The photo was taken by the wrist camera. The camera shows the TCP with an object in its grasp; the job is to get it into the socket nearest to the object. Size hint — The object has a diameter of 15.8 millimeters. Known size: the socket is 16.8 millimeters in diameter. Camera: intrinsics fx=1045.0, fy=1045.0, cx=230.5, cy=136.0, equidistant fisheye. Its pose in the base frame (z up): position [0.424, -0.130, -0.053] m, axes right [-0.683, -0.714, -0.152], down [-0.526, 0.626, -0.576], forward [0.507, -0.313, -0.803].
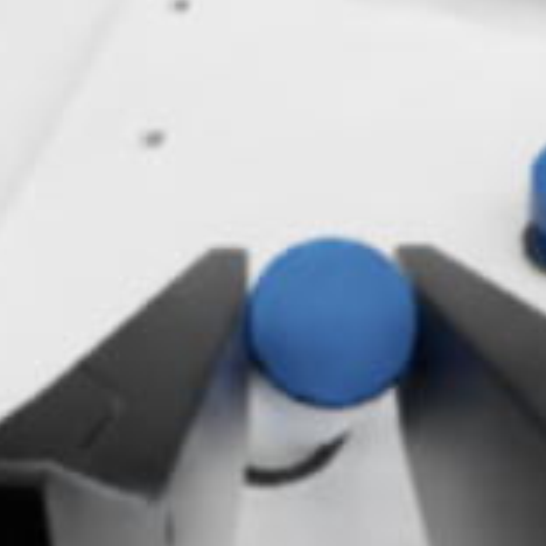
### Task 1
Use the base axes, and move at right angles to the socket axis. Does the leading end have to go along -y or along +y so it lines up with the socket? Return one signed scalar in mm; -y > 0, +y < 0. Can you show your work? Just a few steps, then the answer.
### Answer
Move right ≈ -5.2 mm, along [-0.50, -0.87, 0.00]
Move to the far side ≈ -0.1 mm, along [0.87, -0.50, 0.00]
y: -5.2 × -0.87 + -0.1 × -0.5 = 4.6 mm
Final answer: -4.6
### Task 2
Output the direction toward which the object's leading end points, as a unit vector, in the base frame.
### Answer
[0.27, -0.08, -0.96]
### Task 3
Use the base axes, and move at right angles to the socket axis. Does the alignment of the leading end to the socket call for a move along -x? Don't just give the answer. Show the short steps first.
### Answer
Move right ≈ -5.2 mm, along [-0.50, -0.87, 0.00]
Move to the far side ≈ -0.1 mm, along [0.87, -0.50, 0.00]
x: -5.2 × -0.5 + -0.1 × 0.87 = 2.5 mm
Final answer: No
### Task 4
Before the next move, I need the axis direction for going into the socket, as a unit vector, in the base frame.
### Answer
[0.00, 0.00, -1.00]
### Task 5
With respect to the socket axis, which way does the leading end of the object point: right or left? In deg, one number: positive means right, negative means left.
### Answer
-4
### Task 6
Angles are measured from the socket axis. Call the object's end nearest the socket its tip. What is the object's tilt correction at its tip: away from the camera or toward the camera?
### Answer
The tip needs 16° toward the camera.
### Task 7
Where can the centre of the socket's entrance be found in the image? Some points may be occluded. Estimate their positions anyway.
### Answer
[273, 413]
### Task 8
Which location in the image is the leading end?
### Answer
[305, 389]
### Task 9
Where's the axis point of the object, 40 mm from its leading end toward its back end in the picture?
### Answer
[326, 338]
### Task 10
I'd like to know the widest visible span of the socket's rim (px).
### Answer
121 px
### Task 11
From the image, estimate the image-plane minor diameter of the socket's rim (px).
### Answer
111 px
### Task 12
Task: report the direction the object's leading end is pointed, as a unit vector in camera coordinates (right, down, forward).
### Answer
[0.02, 0.36, 0.93]
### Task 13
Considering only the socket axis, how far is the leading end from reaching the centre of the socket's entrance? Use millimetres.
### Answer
4.9 mm
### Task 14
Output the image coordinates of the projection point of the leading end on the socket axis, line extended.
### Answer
[269, 400]
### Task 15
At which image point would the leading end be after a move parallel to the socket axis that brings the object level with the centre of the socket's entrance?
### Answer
[308, 402]
